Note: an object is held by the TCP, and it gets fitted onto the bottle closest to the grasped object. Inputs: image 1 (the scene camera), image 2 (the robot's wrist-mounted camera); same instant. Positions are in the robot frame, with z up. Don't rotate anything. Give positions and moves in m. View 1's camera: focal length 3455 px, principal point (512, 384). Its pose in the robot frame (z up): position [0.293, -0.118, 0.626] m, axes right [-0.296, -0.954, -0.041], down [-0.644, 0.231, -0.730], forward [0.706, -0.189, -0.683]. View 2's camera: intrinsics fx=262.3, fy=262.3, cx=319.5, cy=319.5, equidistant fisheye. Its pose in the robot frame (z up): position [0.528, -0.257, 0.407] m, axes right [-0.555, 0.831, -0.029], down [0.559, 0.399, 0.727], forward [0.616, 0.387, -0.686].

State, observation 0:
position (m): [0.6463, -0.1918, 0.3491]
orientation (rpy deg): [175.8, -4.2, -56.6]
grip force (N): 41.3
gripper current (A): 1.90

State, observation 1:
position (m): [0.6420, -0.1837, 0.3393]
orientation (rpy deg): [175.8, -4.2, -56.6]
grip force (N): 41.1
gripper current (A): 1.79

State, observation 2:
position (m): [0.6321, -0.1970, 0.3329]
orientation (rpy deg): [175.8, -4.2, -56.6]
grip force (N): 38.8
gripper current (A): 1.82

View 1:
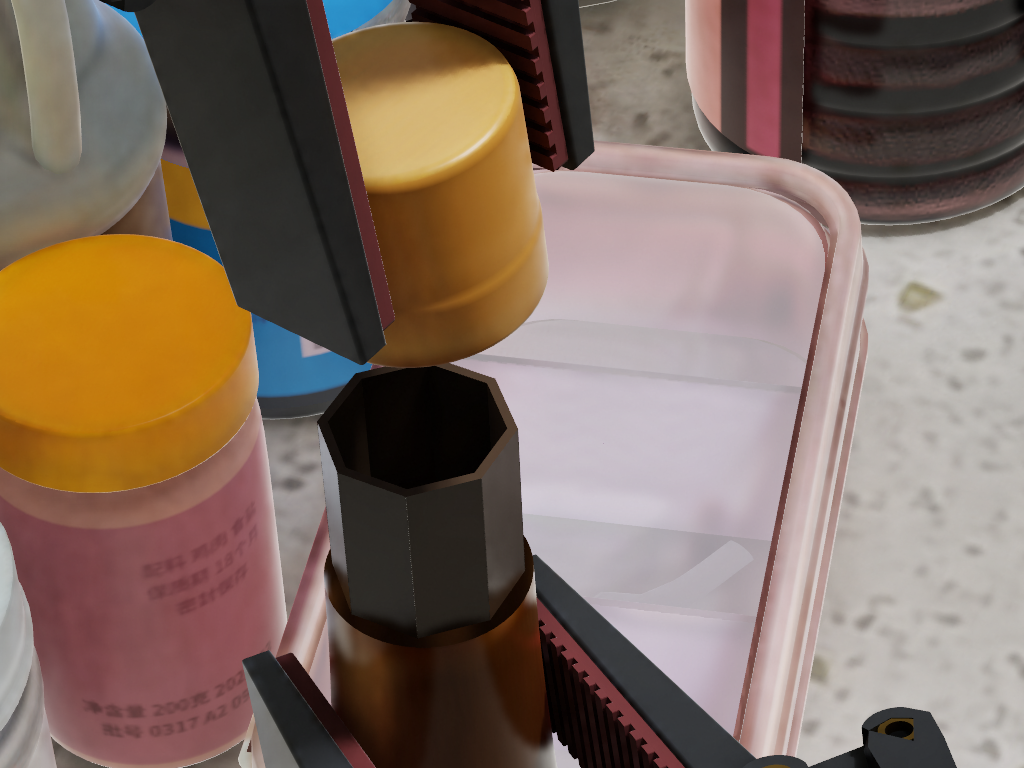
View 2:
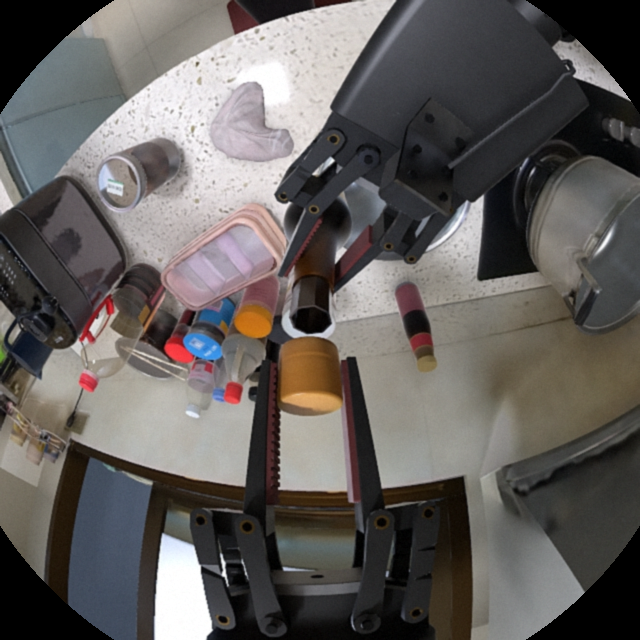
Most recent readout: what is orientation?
[175.8, -4.2, -56.6]
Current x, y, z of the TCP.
[0.6321, -0.1970, 0.3329]
